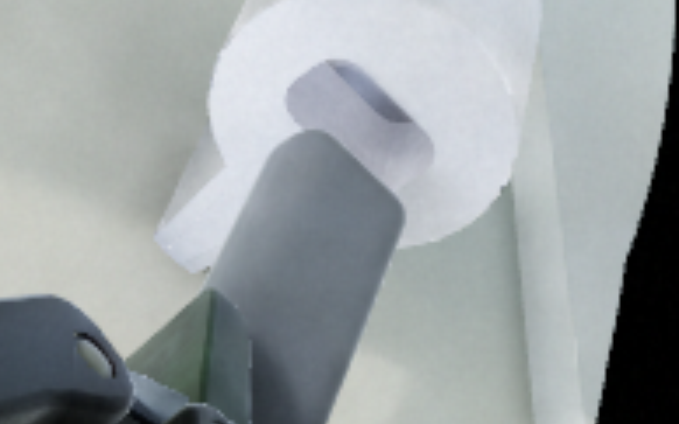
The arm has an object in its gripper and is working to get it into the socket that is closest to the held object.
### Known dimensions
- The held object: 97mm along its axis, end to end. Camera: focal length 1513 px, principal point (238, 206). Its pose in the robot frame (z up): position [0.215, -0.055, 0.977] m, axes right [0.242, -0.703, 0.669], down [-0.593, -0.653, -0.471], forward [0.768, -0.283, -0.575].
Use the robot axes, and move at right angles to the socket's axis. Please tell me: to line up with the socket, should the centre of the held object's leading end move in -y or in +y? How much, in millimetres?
0.9 mm +y
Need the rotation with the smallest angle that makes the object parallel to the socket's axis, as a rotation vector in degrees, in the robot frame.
[0, 10, -1]
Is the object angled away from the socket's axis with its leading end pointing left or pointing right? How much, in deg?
4° right
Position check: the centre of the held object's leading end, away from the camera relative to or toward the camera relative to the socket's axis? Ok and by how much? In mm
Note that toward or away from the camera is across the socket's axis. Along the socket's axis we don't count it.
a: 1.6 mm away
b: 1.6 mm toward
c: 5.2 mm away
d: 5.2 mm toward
a
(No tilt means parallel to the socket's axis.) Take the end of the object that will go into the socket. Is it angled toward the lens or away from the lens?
Toward the lens
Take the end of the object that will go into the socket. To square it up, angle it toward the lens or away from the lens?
Away from the lens
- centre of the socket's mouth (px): (359, 126)
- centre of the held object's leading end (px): (344, 172)
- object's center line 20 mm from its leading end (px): (305, 261)
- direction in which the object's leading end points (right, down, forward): [0.34, -0.68, 0.65]
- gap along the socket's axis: 11.1 mm
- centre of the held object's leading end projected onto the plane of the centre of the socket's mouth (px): (357, 134)
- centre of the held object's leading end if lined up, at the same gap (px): (347, 165)
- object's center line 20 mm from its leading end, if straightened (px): (319, 250)
